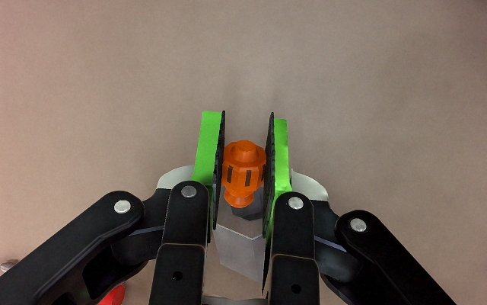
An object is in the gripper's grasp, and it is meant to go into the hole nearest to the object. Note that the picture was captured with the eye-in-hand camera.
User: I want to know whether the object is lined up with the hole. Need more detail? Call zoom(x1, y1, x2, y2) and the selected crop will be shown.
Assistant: zoom(150, 130, 320, 300)
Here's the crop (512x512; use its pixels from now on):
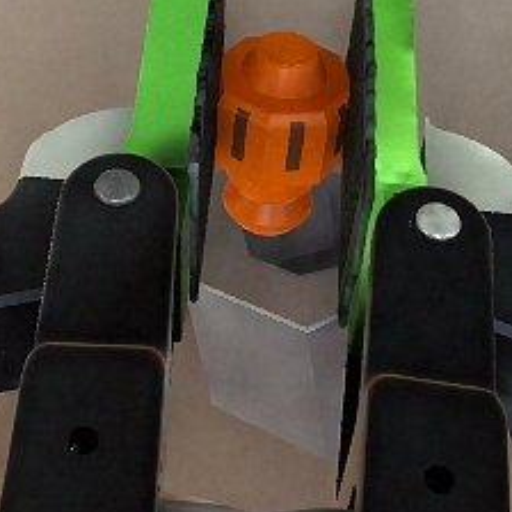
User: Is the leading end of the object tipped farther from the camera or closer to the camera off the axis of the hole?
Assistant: Farther
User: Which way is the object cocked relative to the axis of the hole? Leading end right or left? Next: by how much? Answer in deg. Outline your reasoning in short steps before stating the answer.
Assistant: Leading end at x=265, y=212
30 mm back along its center line: x=287, y=47
If it were straight, that would be at x=237, y=45
The difference has a component of 48.9 px right
At about 7.53 px/mm, that's 48.9 / 7.53 = 6.5 mm
Its tail end leans asin(6.5 / 30) = 13° that way, so its leading end points left
Final answer: Left, 13 degrees
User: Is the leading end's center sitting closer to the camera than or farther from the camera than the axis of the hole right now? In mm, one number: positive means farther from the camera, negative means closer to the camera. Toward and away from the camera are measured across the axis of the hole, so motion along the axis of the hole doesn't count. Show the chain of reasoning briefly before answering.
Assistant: Leading end at x=265, y=212, hole at x=313, y=219
Gap along the axis ≈ 9.7 mm
Pushed straight in, it lands at x=274, y=259
Its miss has a component of 33.7 px closer to the camera
Scale that way ≈ 4.49 px/mm
Offset = 33.7 / 4.49 = 7.5 mm
Final answer: -7.5
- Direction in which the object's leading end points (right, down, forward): [-0.10, 0.80, 0.59]
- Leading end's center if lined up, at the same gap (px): x=306, y=172
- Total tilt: 13 degrees
